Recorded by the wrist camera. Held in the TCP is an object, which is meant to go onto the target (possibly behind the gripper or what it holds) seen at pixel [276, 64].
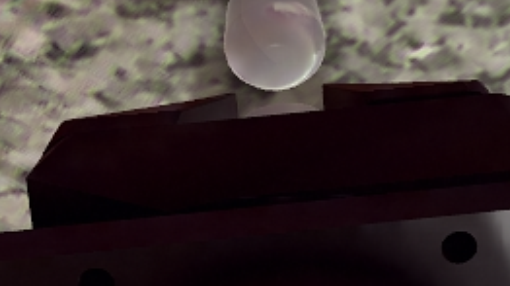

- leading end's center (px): x=282, y=124
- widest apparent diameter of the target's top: 61 px
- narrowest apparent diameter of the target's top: 49 px
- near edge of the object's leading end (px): x=280, y=101
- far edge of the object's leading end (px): x=284, y=145
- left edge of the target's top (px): x=246, y=67
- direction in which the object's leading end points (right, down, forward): [-0.09, -0.75, 0.65]
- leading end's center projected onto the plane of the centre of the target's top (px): x=277, y=63

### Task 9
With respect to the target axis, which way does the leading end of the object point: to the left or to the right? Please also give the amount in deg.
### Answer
0°

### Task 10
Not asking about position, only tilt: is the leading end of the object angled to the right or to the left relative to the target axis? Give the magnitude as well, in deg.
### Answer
0°

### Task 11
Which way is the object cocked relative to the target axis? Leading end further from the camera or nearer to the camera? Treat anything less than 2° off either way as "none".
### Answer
nearer

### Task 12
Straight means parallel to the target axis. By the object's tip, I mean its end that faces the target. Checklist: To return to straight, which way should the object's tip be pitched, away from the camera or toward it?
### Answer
The tip should be pitched 22° away from the camera.

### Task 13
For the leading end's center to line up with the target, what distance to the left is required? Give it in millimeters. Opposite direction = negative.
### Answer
0.1
